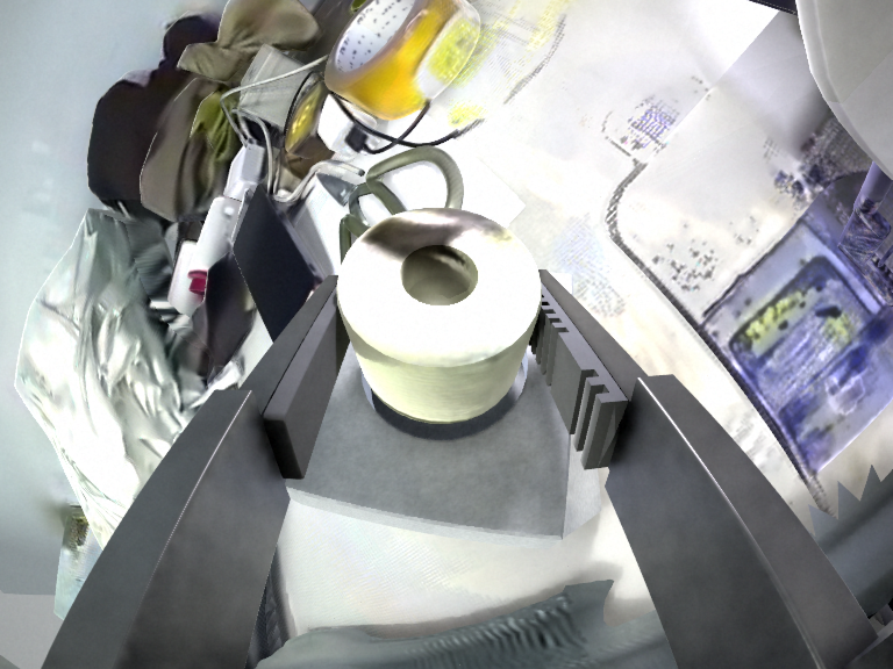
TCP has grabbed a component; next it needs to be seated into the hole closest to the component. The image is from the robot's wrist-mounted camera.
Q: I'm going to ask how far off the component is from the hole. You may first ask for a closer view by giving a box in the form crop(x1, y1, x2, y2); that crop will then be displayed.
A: crop(300, 170, 630, 500)
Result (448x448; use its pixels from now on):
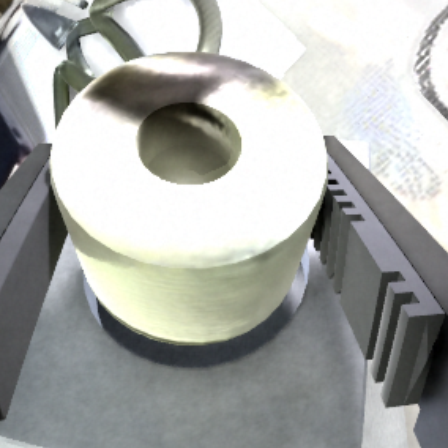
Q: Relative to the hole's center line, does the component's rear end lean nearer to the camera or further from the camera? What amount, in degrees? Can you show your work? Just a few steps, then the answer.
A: Leading end at (190, 242)
30 mm back along its center line: (189, 140)
If it were straight, that would be at (167, 132)
The difference has a component of 11.0 px nearer to the camera
At about 4.79 px/mm, that's 11.0 / 4.79 = 2.3 mm
Its rear end leans asin(2.3 / 30) = 4° that way, so its leading end points further from the camera
So: nearer, 4°
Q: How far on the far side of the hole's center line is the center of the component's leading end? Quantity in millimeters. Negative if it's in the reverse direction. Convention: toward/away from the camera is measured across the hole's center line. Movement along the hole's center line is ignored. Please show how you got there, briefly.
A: Leading end at (190, 242), hole at (193, 258)
Gap along the axis ≈ 5.5 mm
Pushed straight in, it lands at (193, 257)
Its miss has a component of 0.9 px further from the camera
Scale that way ≈ 4.24 px/mm
Offset = 0.9 / 4.24 = 0.2 mm
So: 0.2
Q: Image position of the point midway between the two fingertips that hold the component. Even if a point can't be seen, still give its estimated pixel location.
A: (187, 172)
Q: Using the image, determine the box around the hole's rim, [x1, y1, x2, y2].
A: [83, 169, 309, 368]
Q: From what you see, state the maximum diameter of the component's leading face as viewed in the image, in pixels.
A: 215 px
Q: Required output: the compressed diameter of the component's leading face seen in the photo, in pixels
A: 190 px
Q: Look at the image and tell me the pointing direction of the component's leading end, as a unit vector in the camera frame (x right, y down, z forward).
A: [-0.01, 0.53, 0.85]
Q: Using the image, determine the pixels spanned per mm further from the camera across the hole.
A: 4.2
